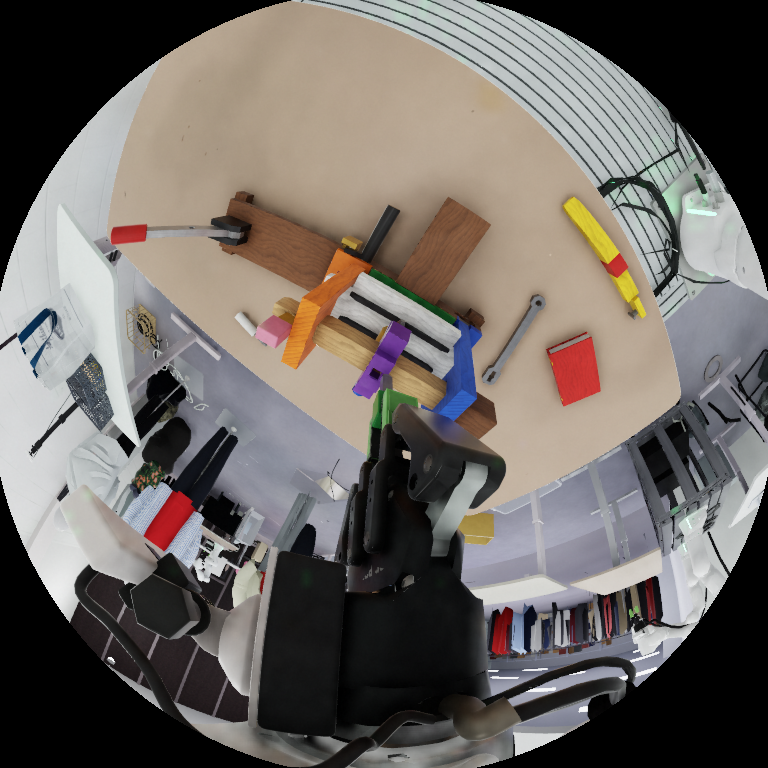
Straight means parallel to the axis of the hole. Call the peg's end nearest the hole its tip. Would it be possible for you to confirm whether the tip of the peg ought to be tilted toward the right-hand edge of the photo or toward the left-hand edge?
It ought to be tilted toward the right-hand edge.

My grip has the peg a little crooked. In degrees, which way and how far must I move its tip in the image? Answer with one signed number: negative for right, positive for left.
-11°

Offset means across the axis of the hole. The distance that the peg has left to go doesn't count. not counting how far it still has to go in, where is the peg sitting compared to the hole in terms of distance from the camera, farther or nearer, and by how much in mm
nearer, 4.7 mm

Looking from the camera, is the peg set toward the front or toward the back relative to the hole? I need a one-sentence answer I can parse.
It is set toward the front.

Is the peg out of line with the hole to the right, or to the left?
right

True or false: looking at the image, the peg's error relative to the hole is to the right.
True

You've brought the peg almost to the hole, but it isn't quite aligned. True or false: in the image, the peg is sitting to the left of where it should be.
False
